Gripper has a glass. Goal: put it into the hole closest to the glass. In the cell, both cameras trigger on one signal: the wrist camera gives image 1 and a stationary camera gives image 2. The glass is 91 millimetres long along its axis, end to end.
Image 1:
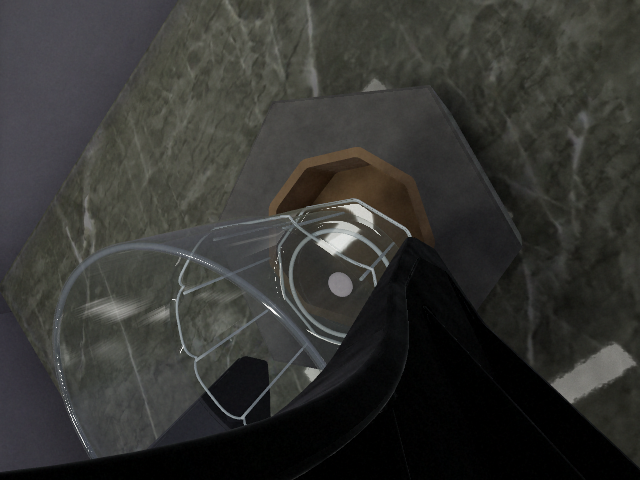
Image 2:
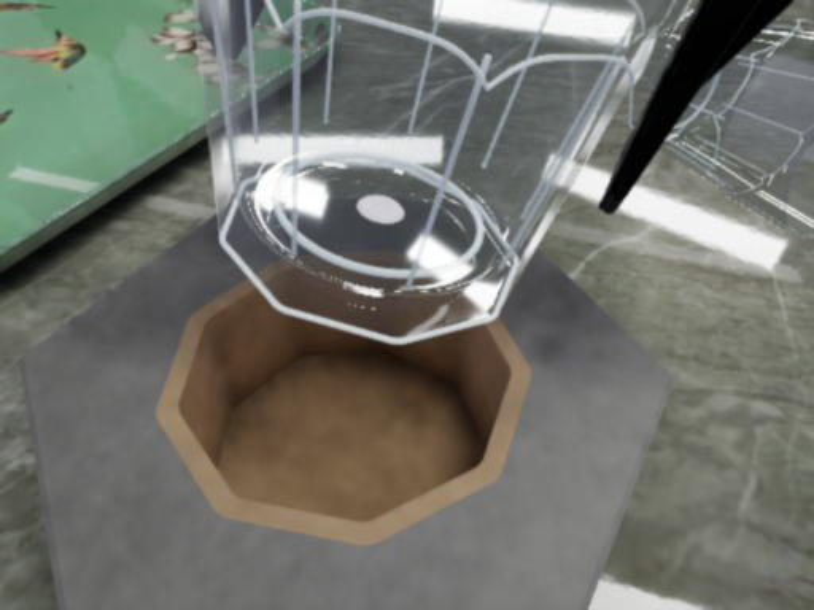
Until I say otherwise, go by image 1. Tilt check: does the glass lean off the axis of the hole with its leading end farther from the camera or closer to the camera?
closer

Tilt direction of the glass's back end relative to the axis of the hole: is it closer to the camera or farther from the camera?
farther

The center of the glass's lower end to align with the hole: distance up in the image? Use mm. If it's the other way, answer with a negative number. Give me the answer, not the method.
16.2

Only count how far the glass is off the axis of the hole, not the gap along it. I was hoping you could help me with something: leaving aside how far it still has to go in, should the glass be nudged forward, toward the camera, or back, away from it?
back

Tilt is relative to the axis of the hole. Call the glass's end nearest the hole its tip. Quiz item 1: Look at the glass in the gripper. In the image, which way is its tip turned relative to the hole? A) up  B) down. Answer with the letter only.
A

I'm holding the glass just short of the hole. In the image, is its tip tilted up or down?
Up
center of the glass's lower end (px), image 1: (348, 277)
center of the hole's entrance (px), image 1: (342, 238)
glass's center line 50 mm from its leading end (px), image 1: (283, 338)
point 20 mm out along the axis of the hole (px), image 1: (324, 242)
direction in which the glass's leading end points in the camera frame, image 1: [0.43, -0.28, 0.86]
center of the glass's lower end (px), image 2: (374, 239)
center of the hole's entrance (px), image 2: (347, 366)
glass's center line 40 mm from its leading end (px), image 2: (414, 54)
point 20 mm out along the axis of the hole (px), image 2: (343, 303)
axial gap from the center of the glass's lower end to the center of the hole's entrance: 22.9 mm
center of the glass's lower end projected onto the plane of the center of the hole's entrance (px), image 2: (375, 313)
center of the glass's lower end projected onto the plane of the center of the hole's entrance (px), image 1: (366, 268)
